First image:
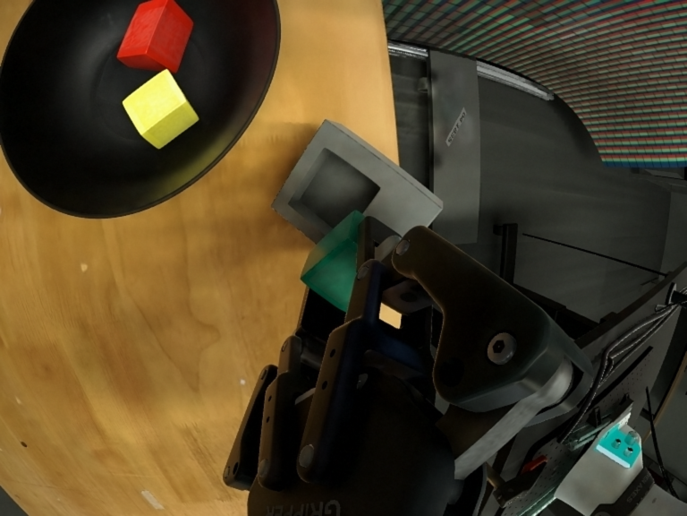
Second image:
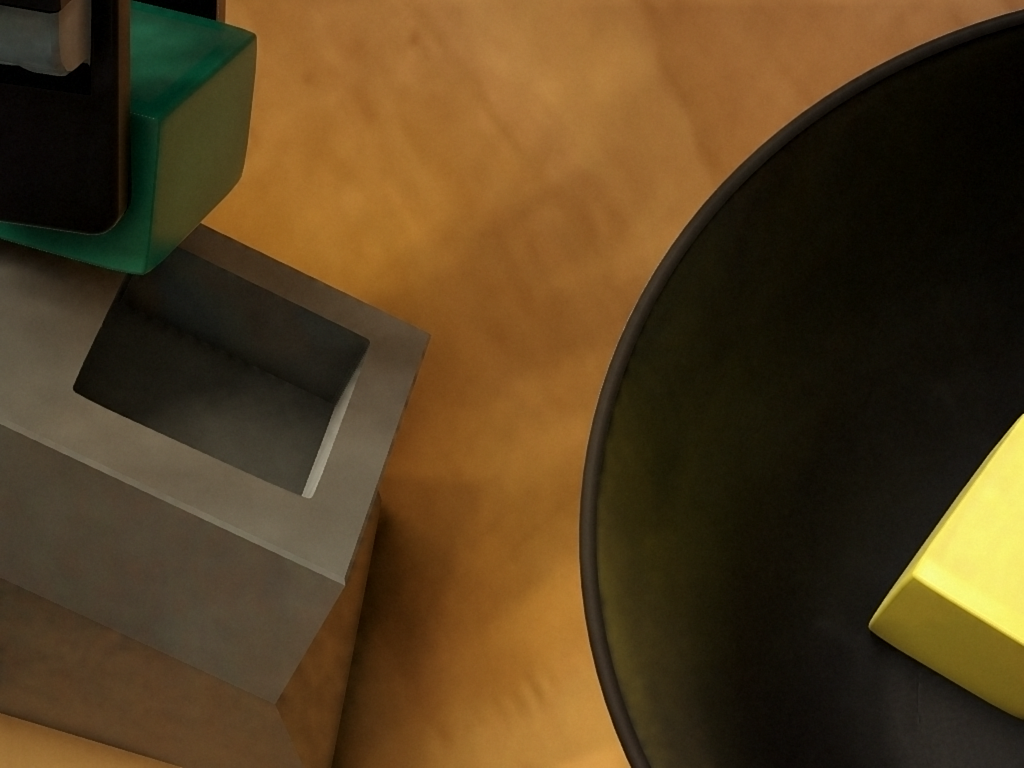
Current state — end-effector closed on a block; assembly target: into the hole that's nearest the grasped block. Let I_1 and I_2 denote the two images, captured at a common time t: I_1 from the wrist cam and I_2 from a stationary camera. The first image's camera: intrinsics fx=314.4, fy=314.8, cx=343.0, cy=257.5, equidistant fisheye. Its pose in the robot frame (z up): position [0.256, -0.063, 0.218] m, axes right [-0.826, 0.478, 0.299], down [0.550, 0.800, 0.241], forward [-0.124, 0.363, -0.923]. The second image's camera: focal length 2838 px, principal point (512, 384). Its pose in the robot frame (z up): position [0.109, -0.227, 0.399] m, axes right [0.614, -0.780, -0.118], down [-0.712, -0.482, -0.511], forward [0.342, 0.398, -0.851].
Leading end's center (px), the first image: (356, 250)
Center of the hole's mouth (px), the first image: (332, 196)
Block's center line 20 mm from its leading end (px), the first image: (352, 274)
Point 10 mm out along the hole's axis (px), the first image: (325, 198)
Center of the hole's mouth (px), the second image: (226, 363)
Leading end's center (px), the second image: (90, 198)
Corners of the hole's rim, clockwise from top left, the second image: (147, 231), (372, 339), (310, 504), (67, 389)
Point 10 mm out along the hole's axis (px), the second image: (251, 315)
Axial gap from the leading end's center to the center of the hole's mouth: 6.6 mm
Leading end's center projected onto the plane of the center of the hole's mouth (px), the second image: (75, 231)
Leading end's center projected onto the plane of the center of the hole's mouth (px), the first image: (359, 247)

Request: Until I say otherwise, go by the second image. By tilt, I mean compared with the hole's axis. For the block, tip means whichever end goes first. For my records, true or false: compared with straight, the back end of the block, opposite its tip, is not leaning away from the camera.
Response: False

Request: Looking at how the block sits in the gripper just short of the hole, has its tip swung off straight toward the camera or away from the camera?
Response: Its tip has swung 7° toward the camera.

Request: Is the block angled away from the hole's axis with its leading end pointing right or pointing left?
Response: Right

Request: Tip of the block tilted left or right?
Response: Right

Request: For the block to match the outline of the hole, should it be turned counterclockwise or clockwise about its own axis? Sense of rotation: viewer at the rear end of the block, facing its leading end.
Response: Counterclockwise

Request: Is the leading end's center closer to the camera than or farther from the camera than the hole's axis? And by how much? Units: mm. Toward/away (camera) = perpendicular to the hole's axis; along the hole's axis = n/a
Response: Farther, 12.5 mm

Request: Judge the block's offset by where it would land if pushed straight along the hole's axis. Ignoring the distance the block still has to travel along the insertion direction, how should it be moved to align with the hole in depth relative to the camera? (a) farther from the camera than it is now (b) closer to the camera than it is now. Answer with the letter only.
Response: b

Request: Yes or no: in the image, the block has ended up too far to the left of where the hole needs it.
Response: Yes

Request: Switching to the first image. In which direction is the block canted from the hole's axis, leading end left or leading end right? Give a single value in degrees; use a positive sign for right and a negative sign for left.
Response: -11

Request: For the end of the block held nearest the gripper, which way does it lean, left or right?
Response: right
